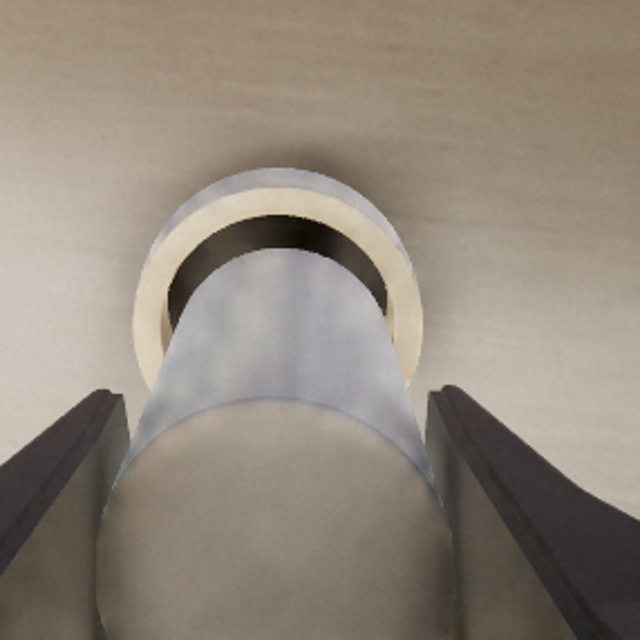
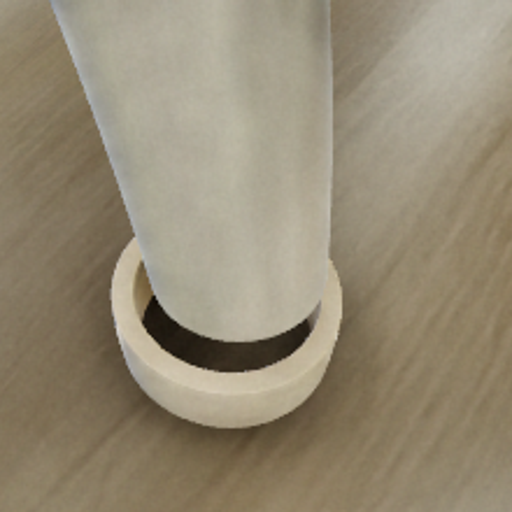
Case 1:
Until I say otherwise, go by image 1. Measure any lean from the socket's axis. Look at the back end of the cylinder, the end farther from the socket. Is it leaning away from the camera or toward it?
Toward it

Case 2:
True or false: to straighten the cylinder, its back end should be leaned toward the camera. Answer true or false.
false

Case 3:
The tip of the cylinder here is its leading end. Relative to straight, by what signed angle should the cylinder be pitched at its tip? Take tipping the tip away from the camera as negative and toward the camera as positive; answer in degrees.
+5°

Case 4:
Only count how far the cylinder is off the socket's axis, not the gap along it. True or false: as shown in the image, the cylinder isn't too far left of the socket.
True

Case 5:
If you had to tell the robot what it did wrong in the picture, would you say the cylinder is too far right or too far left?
I'd say it's too far right.

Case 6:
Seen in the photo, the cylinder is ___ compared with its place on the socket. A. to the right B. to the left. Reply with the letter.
A

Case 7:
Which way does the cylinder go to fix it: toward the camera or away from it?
Toward the camera, 1.7 mm.
